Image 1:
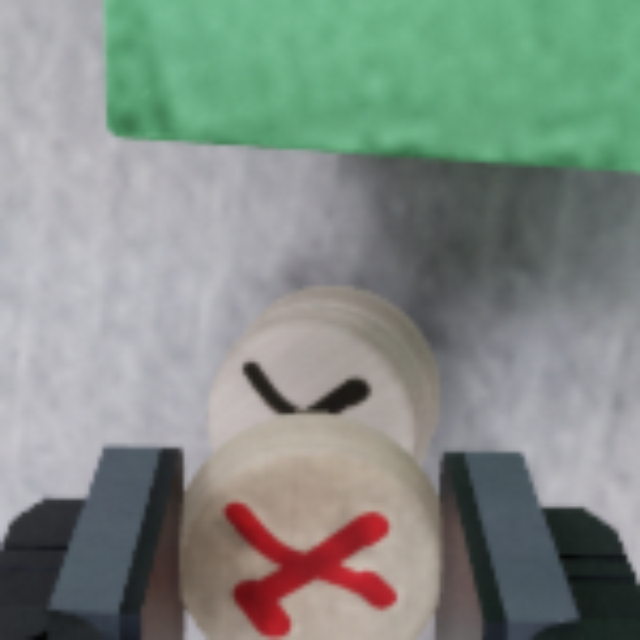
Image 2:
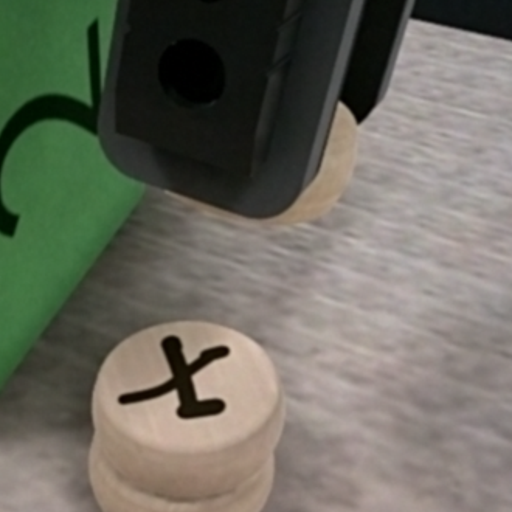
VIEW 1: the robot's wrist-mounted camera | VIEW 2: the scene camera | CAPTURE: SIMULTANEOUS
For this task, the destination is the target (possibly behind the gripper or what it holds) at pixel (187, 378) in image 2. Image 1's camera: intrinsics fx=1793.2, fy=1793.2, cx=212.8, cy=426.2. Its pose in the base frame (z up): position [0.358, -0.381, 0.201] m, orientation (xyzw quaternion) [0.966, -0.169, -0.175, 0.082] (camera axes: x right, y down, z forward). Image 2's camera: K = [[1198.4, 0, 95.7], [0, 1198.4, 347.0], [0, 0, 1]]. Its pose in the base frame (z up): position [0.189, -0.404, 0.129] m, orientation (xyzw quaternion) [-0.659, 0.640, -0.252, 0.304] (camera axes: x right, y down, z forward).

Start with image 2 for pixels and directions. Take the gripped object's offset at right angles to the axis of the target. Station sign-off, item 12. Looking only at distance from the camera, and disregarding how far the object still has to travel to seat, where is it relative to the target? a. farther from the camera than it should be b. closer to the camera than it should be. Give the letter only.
a
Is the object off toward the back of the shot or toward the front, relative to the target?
Toward the back
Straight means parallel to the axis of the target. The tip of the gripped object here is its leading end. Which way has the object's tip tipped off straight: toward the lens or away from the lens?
Toward the lens, by 11°.
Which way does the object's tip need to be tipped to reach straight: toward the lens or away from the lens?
Away from the lens, by 11°.
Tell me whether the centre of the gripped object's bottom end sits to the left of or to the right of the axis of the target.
right
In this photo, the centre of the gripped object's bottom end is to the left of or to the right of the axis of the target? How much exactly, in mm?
right, 5 mm
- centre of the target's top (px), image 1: [307, 428]
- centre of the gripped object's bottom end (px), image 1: [310, 525]
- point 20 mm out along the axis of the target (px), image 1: [252, 473]
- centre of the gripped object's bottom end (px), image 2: [234, 179]
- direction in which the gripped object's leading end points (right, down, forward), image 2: [-0.19, 0.82, 0.55]
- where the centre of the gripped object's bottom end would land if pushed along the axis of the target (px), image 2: [229, 346]
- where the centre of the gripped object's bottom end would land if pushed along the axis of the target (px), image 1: [375, 458]
